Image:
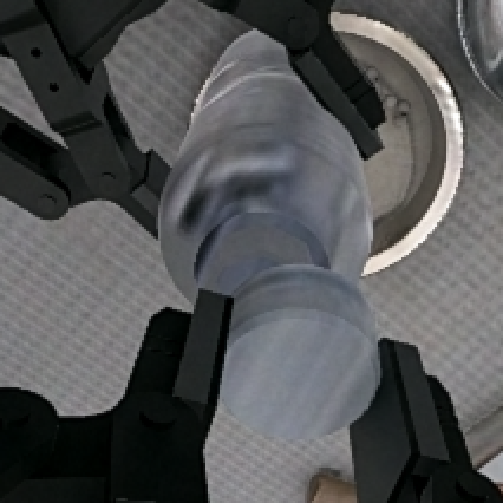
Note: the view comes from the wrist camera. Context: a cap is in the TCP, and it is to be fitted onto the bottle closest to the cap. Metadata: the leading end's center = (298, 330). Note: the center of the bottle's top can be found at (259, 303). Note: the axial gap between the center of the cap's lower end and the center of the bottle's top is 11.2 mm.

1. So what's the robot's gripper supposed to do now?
Tilt the cap's rear end 4° to the near side, pivoting on its leading end. Shift the cap 8.4 mm left. Then push it straight on.
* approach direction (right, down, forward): [-0.01, -0.53, 0.85]
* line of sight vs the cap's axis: 36°
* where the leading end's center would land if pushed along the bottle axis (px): (298, 303)
